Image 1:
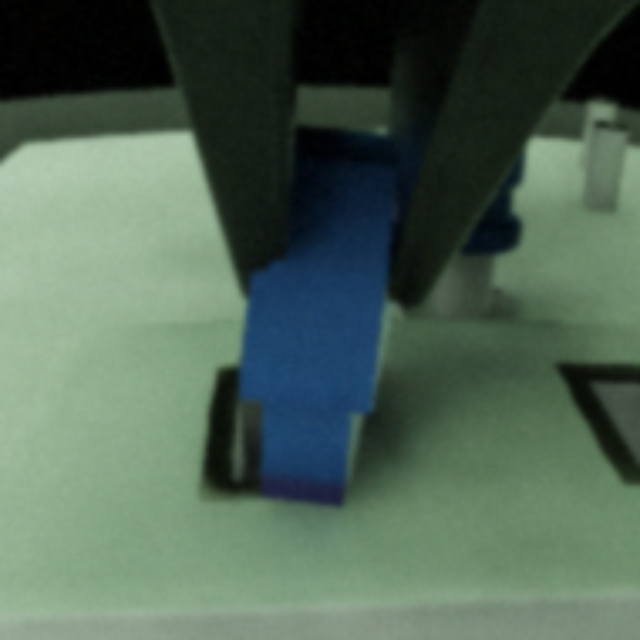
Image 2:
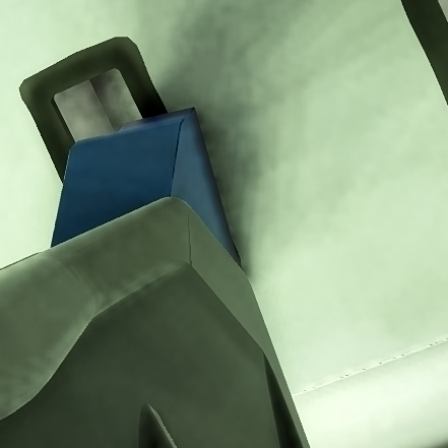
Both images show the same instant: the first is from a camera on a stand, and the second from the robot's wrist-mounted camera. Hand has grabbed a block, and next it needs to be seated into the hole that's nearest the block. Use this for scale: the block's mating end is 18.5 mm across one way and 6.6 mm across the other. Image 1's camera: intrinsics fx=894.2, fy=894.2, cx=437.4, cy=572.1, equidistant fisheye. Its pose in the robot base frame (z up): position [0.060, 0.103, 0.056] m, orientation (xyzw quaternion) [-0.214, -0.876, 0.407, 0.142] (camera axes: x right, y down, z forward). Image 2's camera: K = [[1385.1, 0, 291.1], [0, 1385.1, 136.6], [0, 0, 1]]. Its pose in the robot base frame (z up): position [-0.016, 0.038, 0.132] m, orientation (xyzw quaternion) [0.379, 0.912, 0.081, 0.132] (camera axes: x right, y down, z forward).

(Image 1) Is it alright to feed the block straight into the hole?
Not yet. Tilt the block's tail end 3° left and 3° to the far side, pivoting on its leading end. Twist it 11° counterclockwise, as seen from its tail end. Shift the block 4.0 mm left and 4.8 mm to the far side. Then guide it straight in.
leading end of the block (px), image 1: [319, 439]
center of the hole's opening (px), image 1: [274, 422]
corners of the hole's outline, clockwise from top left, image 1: [238, 375], [313, 373], [319, 479], [228, 481]
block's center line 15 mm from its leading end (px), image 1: [331, 279]
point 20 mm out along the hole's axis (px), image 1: [271, 210]
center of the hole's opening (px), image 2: [129, 177]
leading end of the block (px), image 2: [187, 211]
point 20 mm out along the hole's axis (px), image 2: [54, 248]
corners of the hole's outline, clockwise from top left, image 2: [47, 97], [118, 65], [211, 256], [140, 284]
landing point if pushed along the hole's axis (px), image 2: [190, 208]
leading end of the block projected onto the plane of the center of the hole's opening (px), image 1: [319, 448]
